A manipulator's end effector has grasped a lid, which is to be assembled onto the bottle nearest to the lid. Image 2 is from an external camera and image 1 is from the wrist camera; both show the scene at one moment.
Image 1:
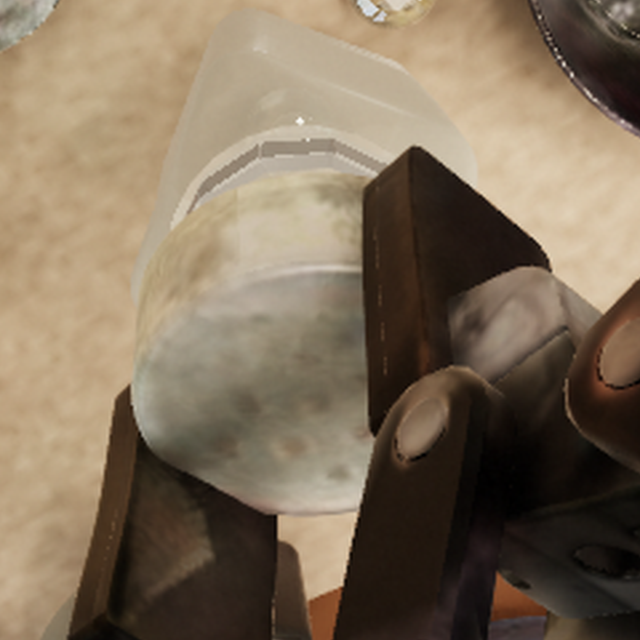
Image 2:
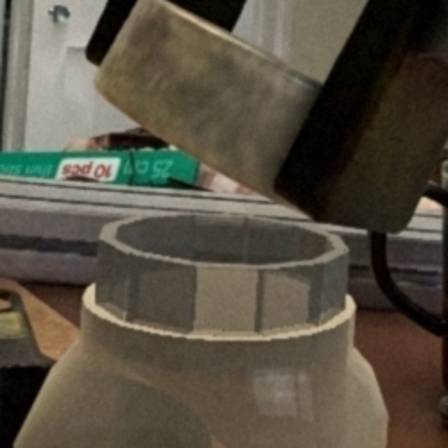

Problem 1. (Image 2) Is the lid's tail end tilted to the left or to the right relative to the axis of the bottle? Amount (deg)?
26 degrees right

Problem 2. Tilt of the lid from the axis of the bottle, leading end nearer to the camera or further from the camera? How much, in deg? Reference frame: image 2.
1 degree nearer

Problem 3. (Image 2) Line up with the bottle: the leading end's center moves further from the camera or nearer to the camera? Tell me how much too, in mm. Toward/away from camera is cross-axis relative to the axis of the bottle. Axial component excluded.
0.2 mm nearer
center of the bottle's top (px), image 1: (307, 288)
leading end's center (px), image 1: (311, 305)
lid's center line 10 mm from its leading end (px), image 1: (316, 367)
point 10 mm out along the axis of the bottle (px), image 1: (309, 313)
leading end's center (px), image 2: (217, 154)
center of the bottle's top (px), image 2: (223, 236)
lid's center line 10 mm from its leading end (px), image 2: (252, 92)
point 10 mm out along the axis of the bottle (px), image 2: (227, 165)
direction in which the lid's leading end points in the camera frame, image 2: [-0.49, 0.87, -0.03]
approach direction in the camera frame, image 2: [-0.06, 1.00, -0.01]
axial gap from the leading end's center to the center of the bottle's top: 11.5 mm
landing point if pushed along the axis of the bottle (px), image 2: (212, 235)
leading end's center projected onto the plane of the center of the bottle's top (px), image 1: (308, 276)
